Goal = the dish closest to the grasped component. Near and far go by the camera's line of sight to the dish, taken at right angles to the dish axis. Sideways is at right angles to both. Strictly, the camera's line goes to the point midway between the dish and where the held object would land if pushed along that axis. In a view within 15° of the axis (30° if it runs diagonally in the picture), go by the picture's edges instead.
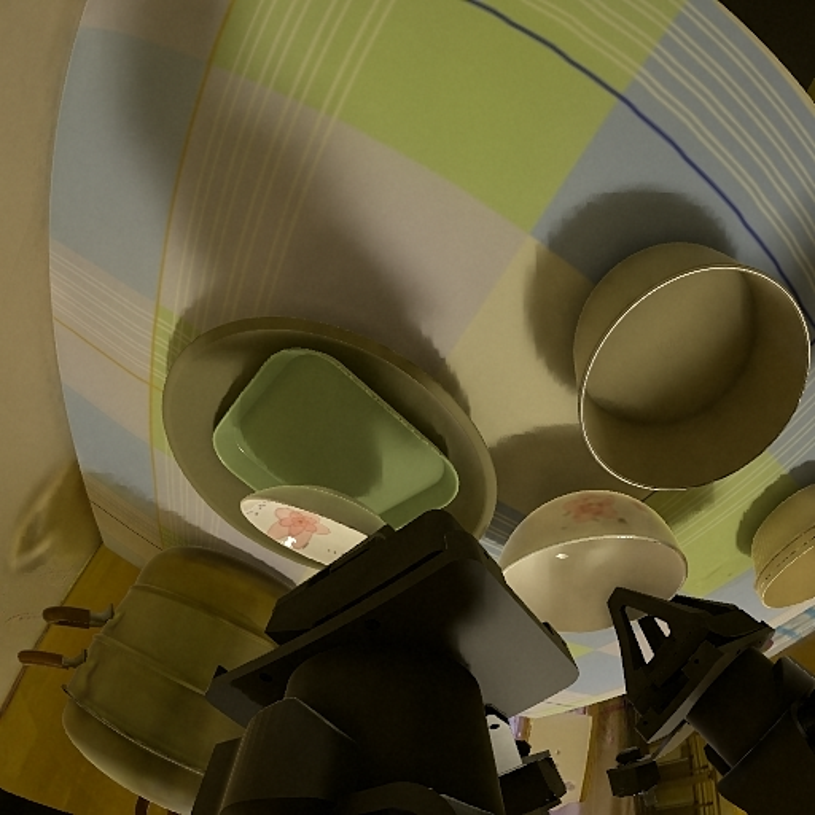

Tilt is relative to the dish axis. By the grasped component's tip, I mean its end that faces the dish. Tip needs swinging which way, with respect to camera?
Away from the camera.
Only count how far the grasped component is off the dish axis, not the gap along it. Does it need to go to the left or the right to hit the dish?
left
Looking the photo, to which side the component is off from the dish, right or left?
Right
